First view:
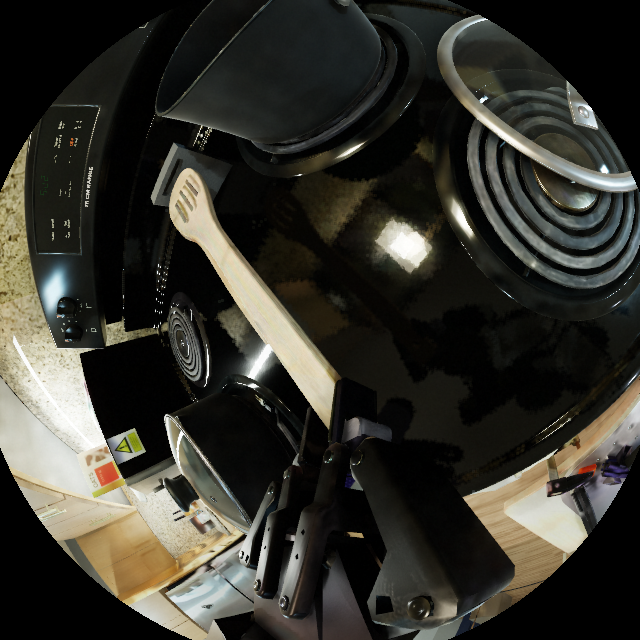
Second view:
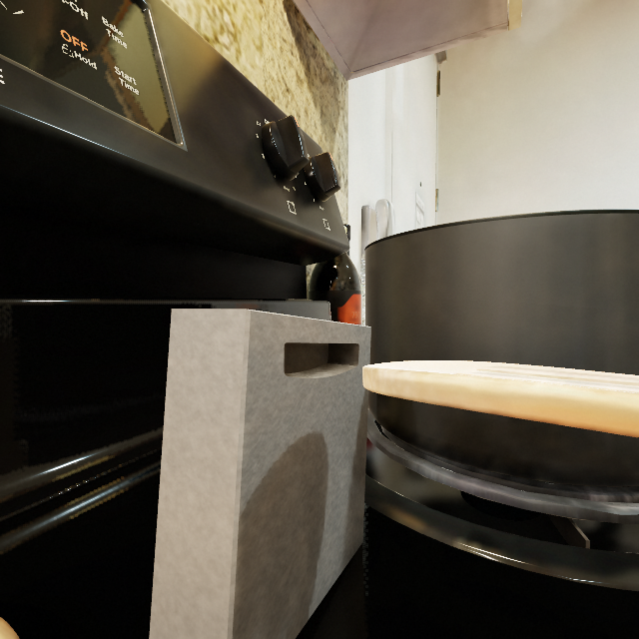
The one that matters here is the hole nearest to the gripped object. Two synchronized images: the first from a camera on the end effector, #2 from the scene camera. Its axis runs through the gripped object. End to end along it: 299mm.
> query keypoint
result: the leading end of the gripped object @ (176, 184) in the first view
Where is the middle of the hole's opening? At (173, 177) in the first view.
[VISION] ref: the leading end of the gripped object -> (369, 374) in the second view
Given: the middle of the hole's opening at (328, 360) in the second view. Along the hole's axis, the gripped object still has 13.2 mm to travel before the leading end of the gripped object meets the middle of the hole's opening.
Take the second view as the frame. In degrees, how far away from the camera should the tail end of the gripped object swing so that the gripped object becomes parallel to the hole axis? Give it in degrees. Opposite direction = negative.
0.3
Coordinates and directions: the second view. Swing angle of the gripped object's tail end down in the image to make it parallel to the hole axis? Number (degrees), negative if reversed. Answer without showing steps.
0.9
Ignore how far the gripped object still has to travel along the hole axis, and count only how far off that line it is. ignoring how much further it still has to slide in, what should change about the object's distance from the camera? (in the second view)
make it farther
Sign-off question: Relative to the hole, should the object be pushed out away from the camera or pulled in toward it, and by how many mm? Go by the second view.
Out away from the camera, 2.0 mm
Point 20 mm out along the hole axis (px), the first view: (177, 183)
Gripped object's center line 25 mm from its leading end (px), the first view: (182, 192)
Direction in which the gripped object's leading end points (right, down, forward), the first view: [-0.62, -0.73, 0.28]
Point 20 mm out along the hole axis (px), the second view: (398, 365)
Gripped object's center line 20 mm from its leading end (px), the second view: (451, 380)
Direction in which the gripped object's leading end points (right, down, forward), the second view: [-0.88, 0.00, 0.47]
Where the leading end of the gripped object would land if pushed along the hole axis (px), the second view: (325, 369)
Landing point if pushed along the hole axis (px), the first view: (174, 179)
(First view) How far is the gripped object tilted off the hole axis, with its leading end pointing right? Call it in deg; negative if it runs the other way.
0.7
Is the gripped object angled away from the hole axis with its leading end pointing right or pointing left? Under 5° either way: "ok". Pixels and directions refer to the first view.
ok
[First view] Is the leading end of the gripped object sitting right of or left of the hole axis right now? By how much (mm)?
0.1 mm right
